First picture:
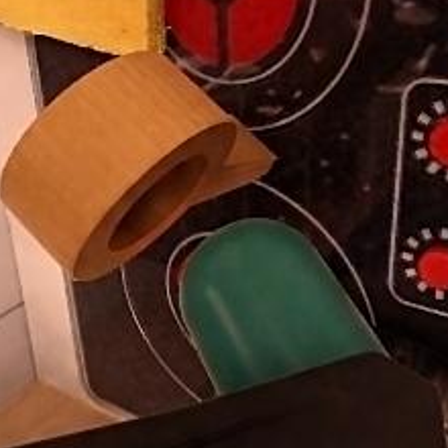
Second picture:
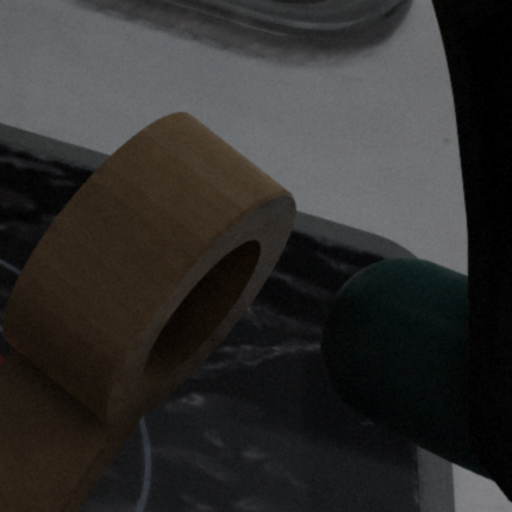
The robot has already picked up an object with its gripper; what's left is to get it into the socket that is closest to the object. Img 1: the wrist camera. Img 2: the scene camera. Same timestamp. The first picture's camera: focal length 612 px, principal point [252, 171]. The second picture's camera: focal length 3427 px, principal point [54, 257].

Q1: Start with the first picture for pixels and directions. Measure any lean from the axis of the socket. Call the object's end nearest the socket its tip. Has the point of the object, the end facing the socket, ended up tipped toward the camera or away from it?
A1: Away from it

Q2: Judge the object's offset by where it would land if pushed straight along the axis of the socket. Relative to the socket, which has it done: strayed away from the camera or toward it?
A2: toward

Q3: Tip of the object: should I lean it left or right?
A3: Left.

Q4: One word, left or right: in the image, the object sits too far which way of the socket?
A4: right
